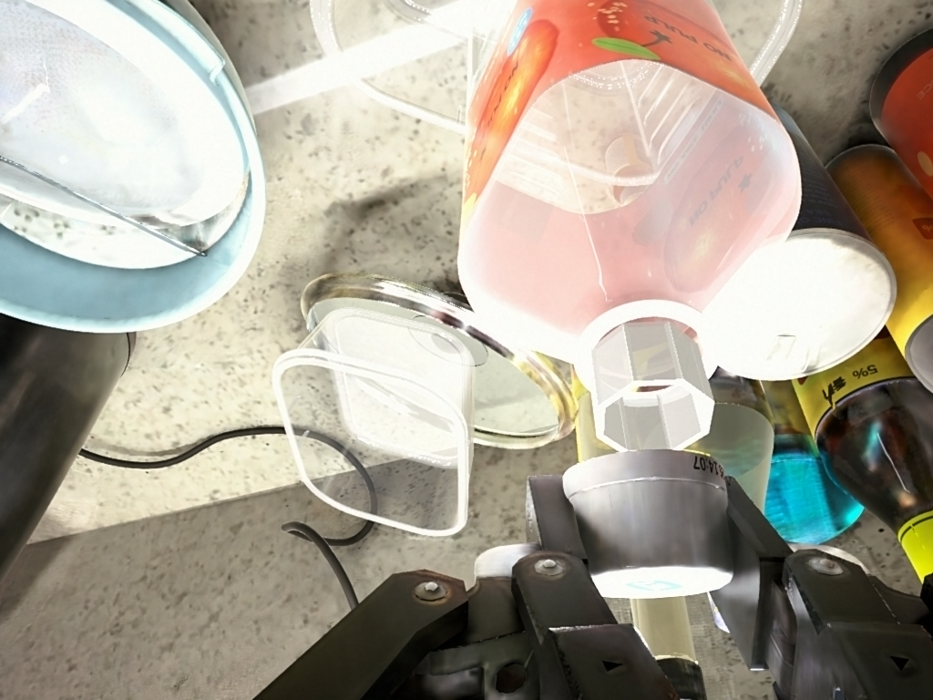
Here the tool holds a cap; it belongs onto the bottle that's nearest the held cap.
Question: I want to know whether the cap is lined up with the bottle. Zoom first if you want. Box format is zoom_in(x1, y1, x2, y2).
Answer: zoom_in(500, 330, 830, 660)
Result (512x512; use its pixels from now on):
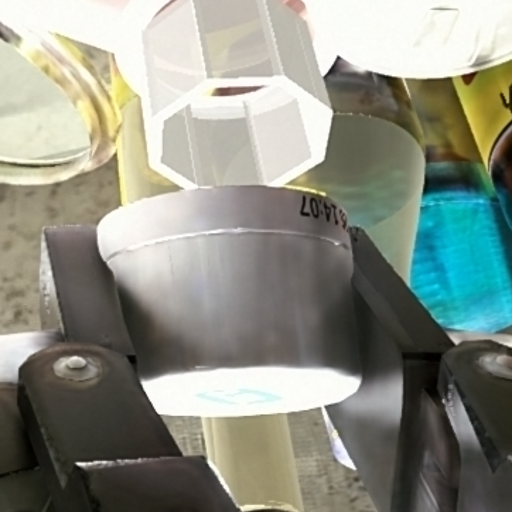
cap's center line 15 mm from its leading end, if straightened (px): (236, 321)
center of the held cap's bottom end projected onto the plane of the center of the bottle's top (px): (205, 143)
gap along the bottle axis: 13.6 mm
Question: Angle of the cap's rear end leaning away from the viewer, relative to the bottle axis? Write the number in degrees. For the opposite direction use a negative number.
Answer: 21
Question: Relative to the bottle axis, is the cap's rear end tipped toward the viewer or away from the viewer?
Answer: away
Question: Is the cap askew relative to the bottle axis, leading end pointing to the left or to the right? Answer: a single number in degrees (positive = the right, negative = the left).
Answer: 4
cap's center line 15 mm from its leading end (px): (232, 339)
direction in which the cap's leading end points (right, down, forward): [-0.01, -0.90, 0.43]
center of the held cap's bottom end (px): (219, 222)
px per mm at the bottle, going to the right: 7.5
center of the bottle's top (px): (238, 139)
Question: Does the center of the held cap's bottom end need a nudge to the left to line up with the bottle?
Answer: no
